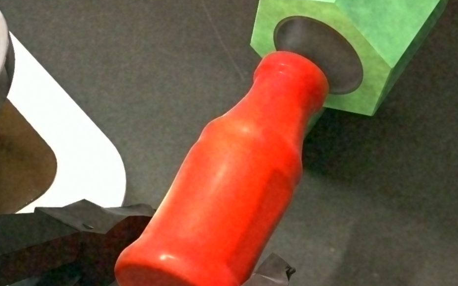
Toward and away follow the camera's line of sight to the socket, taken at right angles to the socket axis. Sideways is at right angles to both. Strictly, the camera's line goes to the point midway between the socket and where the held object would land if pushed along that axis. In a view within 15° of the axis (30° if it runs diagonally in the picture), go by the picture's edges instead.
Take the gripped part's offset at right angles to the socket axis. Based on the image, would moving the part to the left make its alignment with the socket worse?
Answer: Yes
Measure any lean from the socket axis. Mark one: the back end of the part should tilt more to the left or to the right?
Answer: left
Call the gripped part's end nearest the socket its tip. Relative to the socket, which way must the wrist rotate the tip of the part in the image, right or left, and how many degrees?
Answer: Right, 7 degrees
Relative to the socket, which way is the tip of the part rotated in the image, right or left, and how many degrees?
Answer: Left, 7 degrees
